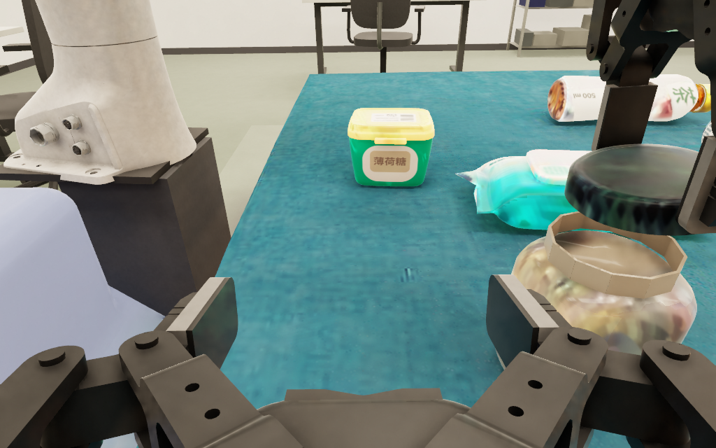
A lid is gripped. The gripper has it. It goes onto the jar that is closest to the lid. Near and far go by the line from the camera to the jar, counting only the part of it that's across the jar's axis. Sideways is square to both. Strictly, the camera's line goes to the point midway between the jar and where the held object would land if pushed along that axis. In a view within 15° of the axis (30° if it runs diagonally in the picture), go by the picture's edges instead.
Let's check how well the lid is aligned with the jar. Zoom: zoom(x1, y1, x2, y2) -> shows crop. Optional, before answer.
zoom(426, 80, 716, 370)
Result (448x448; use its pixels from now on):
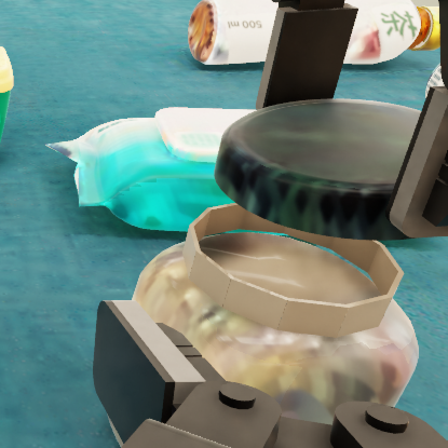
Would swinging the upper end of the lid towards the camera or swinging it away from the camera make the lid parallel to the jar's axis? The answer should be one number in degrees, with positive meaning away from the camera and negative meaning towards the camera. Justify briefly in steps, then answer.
If it were straight, the lid would be seen about 67° from end-on
It's seen about 64° from end-on
Its upper end leans 67 - 64 = 3° towards the camera, so its lower end points away from the camera
=> 3
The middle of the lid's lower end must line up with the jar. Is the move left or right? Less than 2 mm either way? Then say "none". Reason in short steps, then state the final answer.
Lower end at [334, 181], jar at [290, 247]
Gap along the axis ≈ 23.9 mm
Pushed straight on, it lands at [310, 246]
Its miss has a component of 18.6 px right
Scale that way ≈ 3.58 px/mm
Offset = 18.6 / 3.58 = 5.2 mm
=> left
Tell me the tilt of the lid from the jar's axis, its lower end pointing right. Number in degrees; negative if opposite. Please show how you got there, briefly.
Lower end at [334, 181]
10 mm back along its center line: [342, 152]
If it were straight, that would be at [345, 151]
The difference has a component of 2.7 px left
At about 3.94 px/mm, that's 2.7 / 3.94 = 0.7 mm
Its upper end leans asin(0.7 / 10) = 4° that way, so its lower end points right
=> 4
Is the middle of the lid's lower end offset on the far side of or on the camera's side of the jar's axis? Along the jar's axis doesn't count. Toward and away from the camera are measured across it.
far side
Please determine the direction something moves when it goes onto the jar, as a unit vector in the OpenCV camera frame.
[0.01, 0.85, 0.52]
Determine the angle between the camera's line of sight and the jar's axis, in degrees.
61°
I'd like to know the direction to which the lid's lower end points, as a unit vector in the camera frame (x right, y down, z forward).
[0.10, 0.85, 0.52]
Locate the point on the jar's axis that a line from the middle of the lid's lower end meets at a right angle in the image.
[313, 182]
